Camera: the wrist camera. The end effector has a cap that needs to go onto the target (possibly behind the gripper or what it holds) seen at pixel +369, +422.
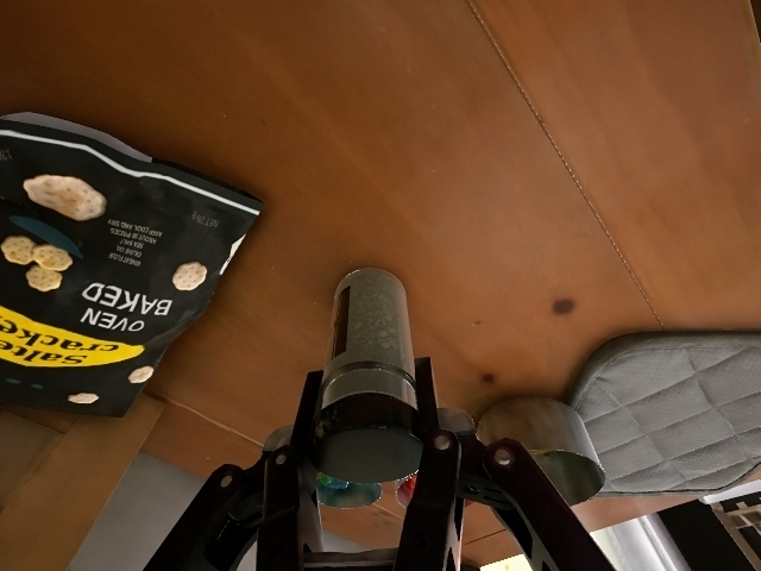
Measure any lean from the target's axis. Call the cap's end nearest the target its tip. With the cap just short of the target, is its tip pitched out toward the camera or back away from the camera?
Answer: Out toward the camera
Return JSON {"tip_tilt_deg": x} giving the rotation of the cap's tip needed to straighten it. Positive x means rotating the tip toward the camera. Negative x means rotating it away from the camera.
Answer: {"tip_tilt_deg": -4}
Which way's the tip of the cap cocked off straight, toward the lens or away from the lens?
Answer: Toward
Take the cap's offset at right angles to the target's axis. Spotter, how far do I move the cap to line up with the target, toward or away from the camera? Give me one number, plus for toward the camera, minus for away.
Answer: -2.8 mm
